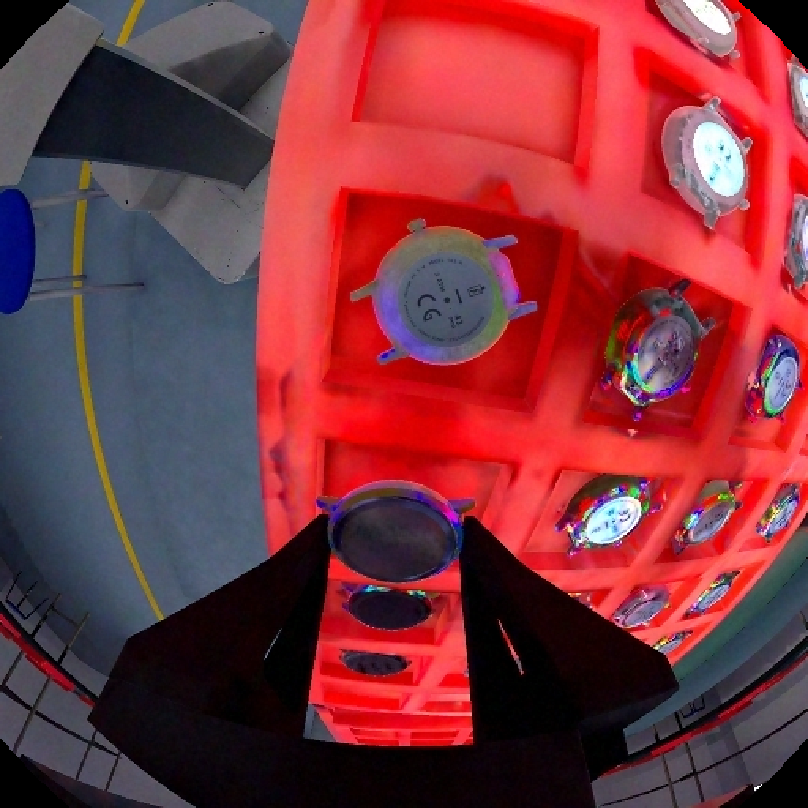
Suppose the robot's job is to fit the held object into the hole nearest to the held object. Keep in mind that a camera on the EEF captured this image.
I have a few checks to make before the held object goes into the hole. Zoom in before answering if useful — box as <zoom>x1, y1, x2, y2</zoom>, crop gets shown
<zoom>110, 260, 460, 610</zoom>
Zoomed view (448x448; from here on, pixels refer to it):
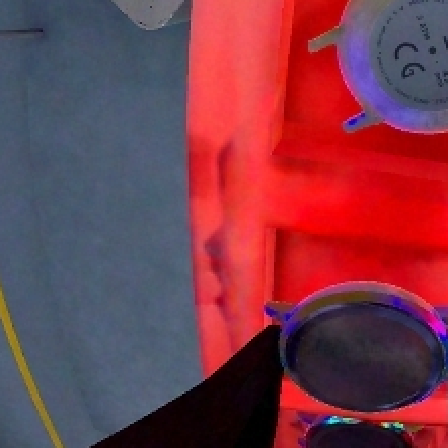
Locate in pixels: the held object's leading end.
[367, 334]
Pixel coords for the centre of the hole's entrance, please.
[379, 324]
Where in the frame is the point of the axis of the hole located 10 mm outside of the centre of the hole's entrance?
[378, 349]
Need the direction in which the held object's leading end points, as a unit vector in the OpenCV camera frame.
[0.03, -0.40, 0.91]
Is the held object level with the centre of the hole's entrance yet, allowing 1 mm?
no
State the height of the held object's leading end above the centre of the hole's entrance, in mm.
12.5
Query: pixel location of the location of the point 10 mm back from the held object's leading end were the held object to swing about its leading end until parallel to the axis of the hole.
[365, 362]
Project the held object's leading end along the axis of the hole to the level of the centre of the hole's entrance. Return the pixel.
[369, 304]
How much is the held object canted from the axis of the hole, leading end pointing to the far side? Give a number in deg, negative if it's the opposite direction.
1
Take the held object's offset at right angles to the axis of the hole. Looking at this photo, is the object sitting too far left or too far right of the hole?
It's sitting too far left.
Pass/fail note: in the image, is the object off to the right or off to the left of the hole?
Off to the left
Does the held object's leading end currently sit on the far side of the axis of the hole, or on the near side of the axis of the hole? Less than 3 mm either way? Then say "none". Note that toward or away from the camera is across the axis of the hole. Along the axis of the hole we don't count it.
near side
